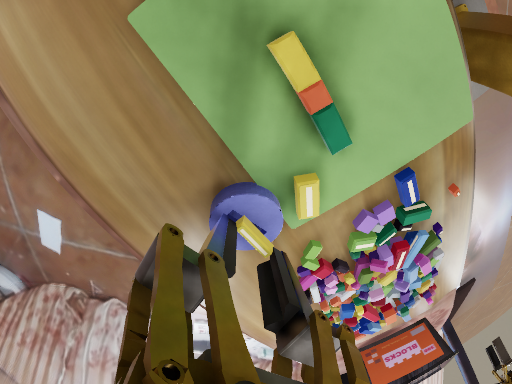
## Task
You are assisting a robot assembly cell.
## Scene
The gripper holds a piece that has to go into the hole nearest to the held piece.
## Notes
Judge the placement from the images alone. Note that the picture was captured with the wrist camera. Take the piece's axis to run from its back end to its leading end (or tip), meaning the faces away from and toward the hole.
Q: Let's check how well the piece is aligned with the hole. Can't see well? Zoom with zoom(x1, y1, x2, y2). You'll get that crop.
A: zoom(210, 180, 320, 290)
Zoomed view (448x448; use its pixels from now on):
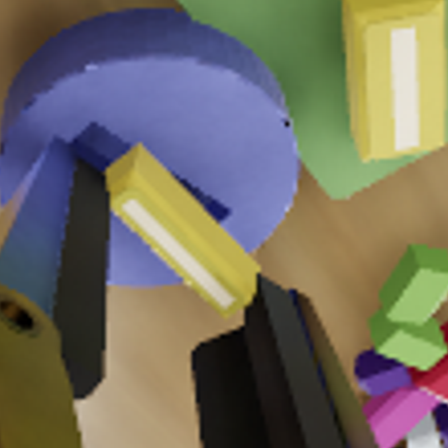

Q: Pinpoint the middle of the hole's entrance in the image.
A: (148, 183)

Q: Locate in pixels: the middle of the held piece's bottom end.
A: (184, 219)

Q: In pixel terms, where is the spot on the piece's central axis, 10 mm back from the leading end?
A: (180, 249)

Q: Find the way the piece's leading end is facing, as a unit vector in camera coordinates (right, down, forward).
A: [0.06, -0.35, 0.93]

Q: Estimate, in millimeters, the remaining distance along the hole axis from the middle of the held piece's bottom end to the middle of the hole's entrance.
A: 5.6 mm

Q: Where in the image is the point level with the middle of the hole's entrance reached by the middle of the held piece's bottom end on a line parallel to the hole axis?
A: (182, 198)

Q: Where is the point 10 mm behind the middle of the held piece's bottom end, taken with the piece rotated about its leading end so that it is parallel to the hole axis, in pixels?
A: (189, 259)

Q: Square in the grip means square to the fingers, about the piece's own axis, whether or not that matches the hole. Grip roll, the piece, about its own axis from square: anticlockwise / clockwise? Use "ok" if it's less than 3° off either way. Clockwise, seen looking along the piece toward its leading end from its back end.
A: Clockwise

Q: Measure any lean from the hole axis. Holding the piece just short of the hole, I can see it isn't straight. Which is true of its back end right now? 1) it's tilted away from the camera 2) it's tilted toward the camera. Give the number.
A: 2

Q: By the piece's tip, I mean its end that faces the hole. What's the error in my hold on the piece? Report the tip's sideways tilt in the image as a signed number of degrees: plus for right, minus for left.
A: 8°

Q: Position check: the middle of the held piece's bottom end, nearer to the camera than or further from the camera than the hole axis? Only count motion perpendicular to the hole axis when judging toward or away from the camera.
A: Further

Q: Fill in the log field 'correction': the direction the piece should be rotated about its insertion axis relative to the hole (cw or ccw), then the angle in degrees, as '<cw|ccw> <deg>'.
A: ccw 6

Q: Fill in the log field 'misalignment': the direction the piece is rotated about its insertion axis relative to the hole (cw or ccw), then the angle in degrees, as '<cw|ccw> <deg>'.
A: cw 6
